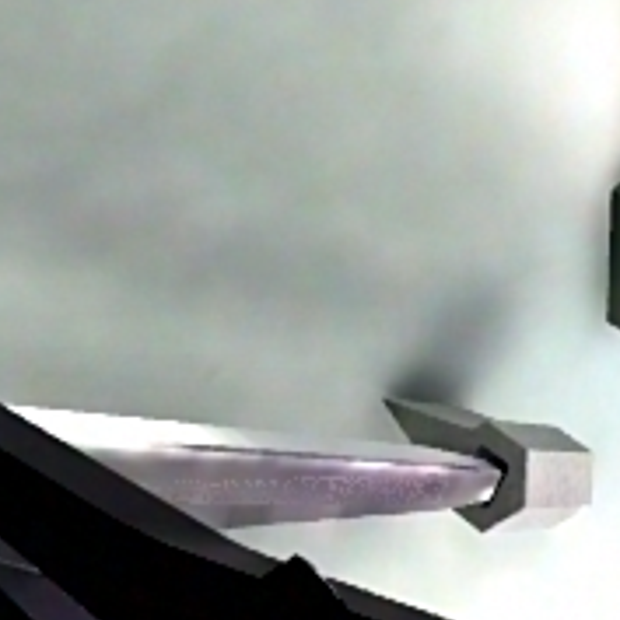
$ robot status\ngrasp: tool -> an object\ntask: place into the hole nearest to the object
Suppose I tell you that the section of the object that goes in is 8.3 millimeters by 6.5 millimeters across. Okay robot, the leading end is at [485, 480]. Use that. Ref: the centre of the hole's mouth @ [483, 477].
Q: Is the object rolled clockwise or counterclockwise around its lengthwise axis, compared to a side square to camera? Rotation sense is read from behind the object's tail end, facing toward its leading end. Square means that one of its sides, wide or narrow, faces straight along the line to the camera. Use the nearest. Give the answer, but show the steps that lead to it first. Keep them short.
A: Across its leading end, its midline runs from [478, 495] to [492, 464]
Square to the camera, that would run from [485, 498] to [485, 462]
So it's rolled about 29° clockwise
Final answer: Clockwise

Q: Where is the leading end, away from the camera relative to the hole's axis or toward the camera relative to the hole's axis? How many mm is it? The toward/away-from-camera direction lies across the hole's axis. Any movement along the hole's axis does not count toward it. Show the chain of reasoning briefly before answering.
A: Leading end at [485, 480], hole at [483, 477]
Gap along the axis ≈ 4.9 mm
Pushed straight in, it lands at [500, 480]
Its miss has a component of 17.5 px toward the camera
Scale that way ≈ 4.83 px/mm
Offset = 17.5 / 4.83 = 3.6 mm
Final answer: Toward, 3.6 mm

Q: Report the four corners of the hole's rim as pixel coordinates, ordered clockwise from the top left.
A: [480, 443], [510, 466], [486, 510], [457, 487]

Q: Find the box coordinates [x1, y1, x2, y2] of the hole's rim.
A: [457, 443, 510, 510]
